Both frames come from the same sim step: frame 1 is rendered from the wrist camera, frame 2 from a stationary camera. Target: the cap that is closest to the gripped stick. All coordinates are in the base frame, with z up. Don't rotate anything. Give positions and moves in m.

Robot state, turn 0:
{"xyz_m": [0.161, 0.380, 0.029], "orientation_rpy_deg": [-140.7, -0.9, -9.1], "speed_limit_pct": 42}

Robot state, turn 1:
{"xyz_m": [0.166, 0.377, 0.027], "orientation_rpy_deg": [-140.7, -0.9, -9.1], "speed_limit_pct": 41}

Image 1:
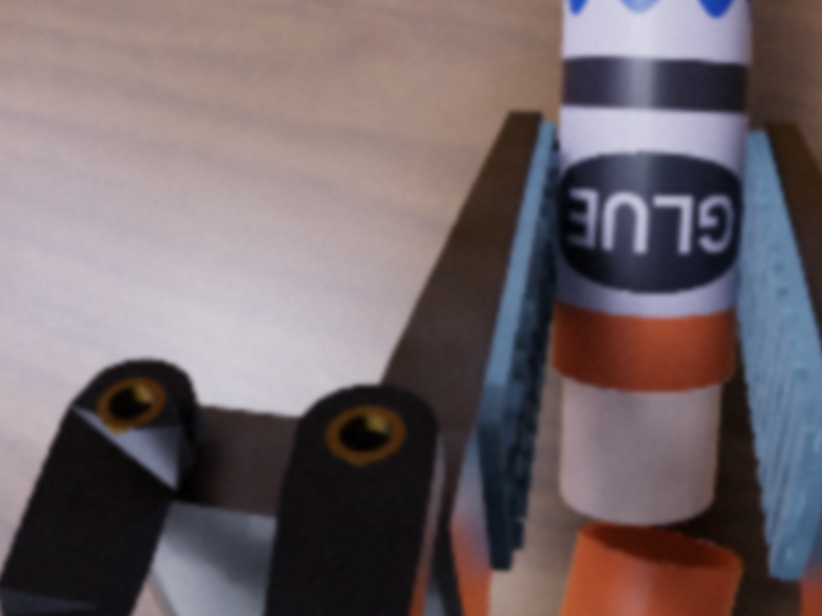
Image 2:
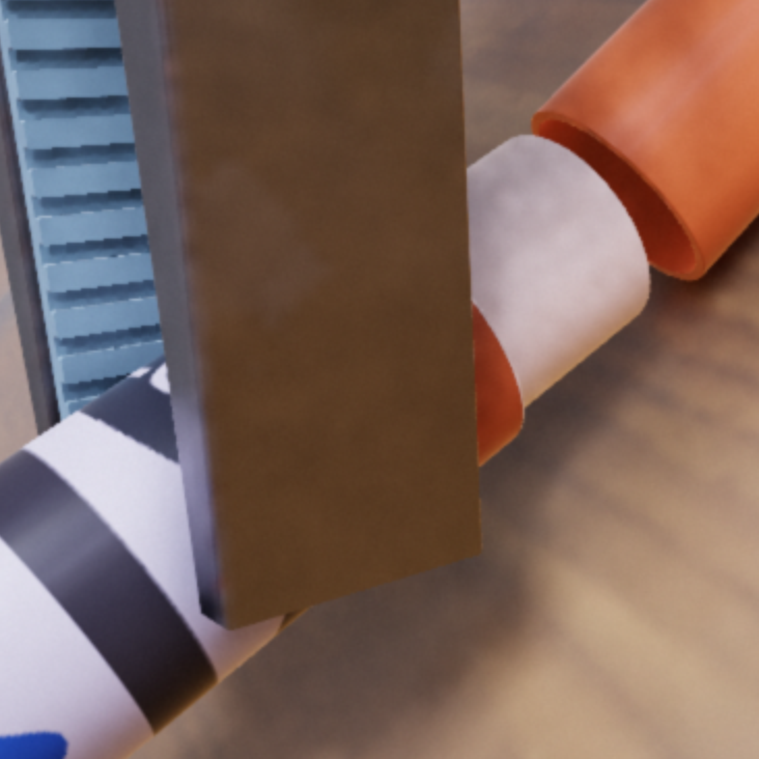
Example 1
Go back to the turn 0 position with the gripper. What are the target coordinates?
[0.161, 0.380, 0.029]
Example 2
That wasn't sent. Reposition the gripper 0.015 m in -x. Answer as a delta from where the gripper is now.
[-0.015, 0.000, 0.000]
